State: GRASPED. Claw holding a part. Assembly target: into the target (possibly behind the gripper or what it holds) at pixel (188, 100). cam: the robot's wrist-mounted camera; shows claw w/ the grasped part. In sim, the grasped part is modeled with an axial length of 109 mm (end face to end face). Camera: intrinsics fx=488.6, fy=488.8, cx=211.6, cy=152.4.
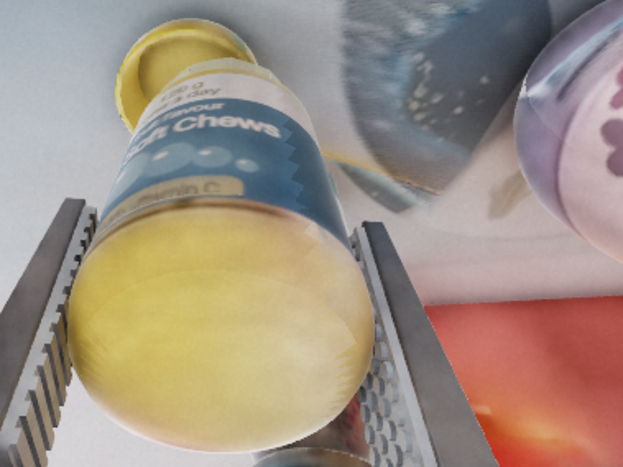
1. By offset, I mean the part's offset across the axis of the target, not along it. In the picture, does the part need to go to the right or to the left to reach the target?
It needs to go to the left.

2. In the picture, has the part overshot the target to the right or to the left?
It has overshot to the right.

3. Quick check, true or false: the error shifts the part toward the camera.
True

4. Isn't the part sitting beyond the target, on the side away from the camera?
No

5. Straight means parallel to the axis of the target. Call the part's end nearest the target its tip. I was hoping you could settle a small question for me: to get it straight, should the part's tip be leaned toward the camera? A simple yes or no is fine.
Yes
